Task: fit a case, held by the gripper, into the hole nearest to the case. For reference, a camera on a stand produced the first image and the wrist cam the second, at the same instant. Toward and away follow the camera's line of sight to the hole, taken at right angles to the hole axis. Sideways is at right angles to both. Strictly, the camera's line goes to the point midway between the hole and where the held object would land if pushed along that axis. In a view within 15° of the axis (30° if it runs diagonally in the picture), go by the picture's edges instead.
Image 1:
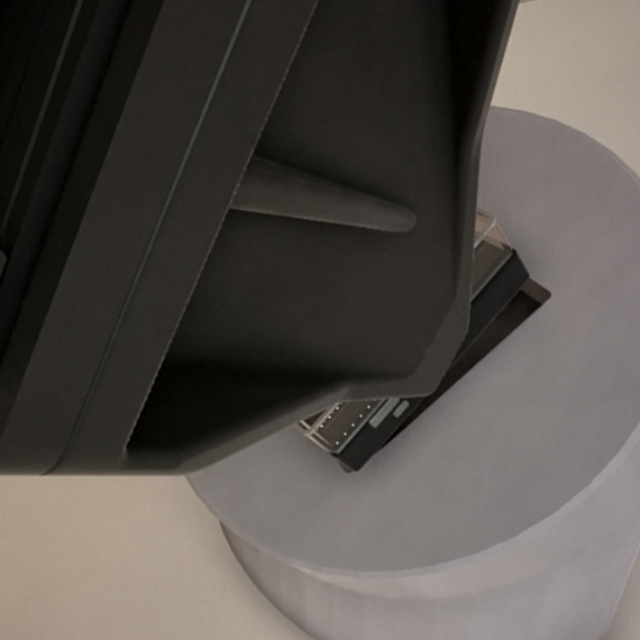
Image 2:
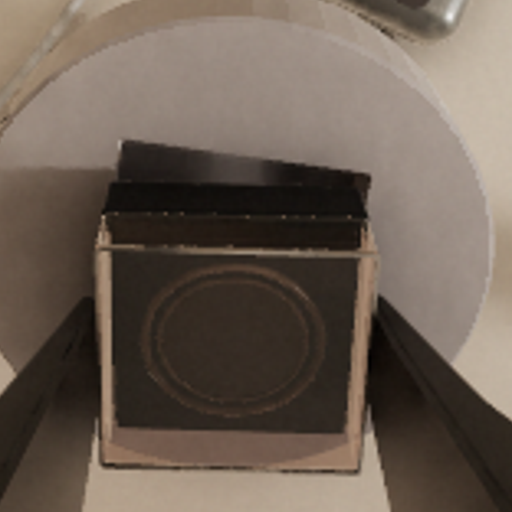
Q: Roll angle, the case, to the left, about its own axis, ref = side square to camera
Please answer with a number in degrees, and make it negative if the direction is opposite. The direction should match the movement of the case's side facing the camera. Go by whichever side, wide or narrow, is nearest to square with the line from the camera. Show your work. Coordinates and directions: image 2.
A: Across its leading end, its midline runs from (111, 283) to (352, 289)
Square to the camera, that would run from (111, 288) to (352, 285)
So it's rolled about 3° to the right
Final answer: -3
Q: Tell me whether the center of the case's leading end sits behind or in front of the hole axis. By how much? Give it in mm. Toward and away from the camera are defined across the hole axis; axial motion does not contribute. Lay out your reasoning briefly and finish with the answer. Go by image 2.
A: Image 2: leading end at (231, 286), hole at (228, 263)
Image 1: leading end at (352, 316), hole at (365, 313)
Let g be the gap along the axis, d the offset away from image 2's camera, and s the offset to the right in image 2
s ≈ 0.5 mm
In image 2 it looks 3.7 mm out along the axis: 0.61 g + 0.8 d = 3.7
In image 1 it looks -2.0 mm across the axis (right is positive): -0.97 d + 0.24 s = -2.0
Solving: g = 3.2 mm, d = 2.2 mm
Final answer: behind, 2.2 mm
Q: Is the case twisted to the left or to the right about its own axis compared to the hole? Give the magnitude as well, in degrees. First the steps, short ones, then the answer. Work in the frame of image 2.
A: Across its leading end, its midline runs from (111, 283) to (352, 289)
Matched to the hole, that would run from (111, 270) to (350, 303)
So it's rolled about 8° to the left
Final answer: left, 8°
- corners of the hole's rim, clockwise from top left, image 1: (224, 326), (379, 176), (556, 295), (349, 477)
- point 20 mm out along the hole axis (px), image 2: (229, 348)
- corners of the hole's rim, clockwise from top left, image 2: (119, 138), (374, 174), (326, 378), (91, 346)
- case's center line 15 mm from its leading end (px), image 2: (233, 352)
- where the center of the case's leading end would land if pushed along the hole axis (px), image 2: (231, 274)
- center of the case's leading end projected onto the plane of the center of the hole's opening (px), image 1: (360, 324)
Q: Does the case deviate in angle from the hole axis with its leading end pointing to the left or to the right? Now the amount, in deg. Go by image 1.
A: 0°
